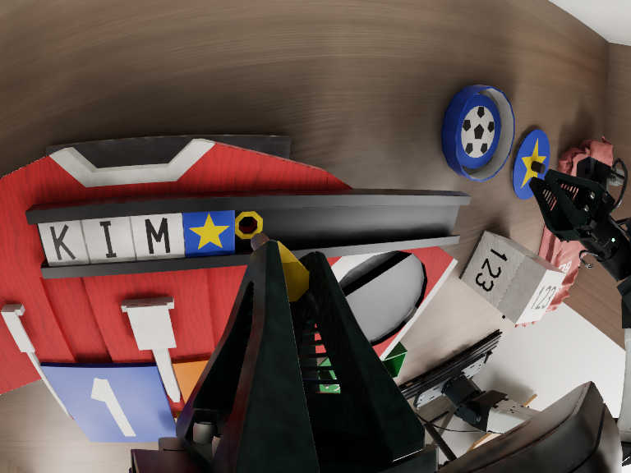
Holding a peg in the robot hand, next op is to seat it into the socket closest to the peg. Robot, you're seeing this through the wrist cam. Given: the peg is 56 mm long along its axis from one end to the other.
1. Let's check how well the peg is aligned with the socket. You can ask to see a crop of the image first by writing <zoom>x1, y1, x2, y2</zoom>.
<zoom>200, 180, 300, 280</zoom>
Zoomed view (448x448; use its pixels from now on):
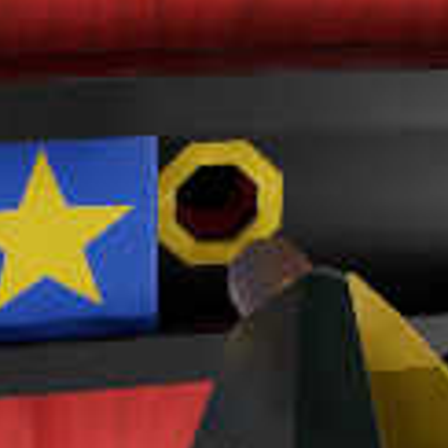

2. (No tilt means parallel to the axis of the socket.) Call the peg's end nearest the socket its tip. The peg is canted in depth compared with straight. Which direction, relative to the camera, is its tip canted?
Away from the camera

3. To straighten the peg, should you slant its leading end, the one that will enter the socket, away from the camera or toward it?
toward

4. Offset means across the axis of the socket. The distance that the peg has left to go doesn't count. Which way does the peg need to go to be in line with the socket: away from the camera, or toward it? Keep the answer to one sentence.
It needs to go away from the camera.

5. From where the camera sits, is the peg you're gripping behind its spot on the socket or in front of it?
In front
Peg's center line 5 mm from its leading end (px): [270, 281]
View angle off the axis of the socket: 26°
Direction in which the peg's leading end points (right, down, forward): [-0.36, -0.27, 0.89]
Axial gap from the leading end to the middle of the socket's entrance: 27.6 mm
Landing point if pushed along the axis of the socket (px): [221, 178]
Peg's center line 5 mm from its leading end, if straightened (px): [271, 288]
